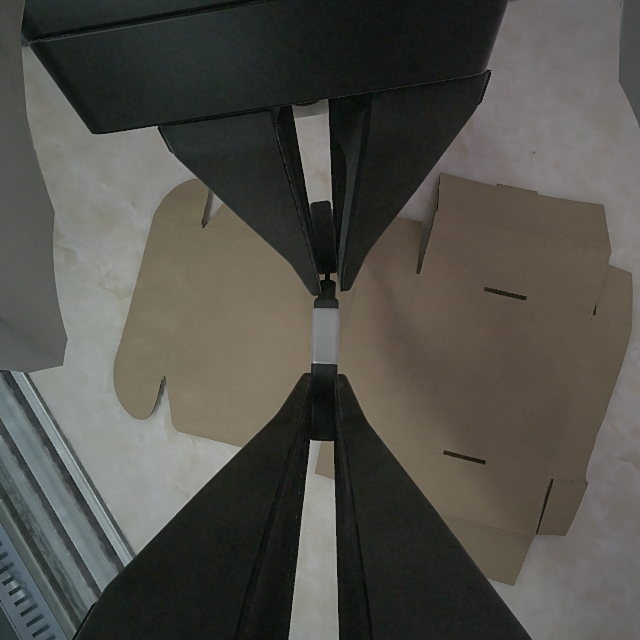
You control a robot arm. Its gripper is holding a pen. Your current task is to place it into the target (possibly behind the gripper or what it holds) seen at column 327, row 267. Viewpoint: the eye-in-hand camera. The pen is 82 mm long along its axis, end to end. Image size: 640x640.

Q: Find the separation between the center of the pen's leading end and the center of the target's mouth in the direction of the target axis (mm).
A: 2.0

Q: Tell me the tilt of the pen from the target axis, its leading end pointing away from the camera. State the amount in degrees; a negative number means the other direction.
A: -4

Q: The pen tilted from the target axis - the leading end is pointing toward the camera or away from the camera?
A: Toward

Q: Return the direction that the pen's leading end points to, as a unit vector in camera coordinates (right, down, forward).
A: [0.04, -0.97, 0.24]

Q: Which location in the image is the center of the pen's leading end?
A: [327, 271]

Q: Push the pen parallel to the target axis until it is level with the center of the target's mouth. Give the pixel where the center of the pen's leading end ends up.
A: [327, 268]

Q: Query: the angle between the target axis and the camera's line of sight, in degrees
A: 59

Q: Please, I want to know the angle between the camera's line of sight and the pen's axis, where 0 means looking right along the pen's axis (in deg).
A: 63

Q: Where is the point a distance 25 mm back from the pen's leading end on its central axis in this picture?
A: [326, 315]

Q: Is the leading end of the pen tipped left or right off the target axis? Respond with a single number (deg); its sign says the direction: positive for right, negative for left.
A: 8

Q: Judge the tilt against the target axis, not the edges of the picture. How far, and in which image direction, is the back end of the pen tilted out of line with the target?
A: 8° to the left

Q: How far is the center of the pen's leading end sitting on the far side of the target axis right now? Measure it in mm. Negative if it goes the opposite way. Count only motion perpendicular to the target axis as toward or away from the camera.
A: 0.4

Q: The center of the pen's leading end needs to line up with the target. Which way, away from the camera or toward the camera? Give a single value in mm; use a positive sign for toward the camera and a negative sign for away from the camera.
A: 0.4

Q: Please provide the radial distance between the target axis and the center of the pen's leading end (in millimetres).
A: 0.5
